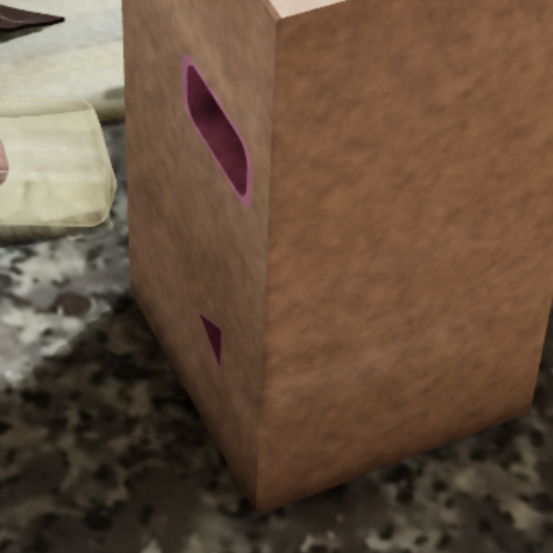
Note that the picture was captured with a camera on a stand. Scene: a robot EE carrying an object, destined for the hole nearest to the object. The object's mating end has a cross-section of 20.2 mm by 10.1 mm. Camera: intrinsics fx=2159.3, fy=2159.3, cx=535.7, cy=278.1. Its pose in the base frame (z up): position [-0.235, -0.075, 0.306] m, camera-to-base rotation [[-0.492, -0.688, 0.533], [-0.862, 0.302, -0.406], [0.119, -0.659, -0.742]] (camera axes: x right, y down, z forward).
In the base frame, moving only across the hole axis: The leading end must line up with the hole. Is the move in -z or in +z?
-z
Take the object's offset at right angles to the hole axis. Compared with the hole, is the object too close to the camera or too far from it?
Too close
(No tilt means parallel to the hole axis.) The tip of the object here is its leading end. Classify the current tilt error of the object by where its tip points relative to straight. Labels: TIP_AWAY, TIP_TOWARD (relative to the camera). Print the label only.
TIP_AWAY
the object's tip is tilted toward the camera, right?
no
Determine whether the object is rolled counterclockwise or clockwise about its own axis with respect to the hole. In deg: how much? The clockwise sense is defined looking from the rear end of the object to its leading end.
0 deg
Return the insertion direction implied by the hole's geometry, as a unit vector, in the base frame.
[0.00, -1.00, 0.00]
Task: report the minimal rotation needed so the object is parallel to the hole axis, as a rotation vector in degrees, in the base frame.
[-15, 0, 11]
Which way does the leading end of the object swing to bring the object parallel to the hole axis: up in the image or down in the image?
up
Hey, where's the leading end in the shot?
[102, 162]
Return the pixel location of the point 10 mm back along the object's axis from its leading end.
[34, 159]
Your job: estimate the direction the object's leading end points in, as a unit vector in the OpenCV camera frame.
[0.88, 0.01, 0.48]
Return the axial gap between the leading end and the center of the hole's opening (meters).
0.0186 m
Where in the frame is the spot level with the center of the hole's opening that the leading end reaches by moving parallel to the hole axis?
[221, 127]
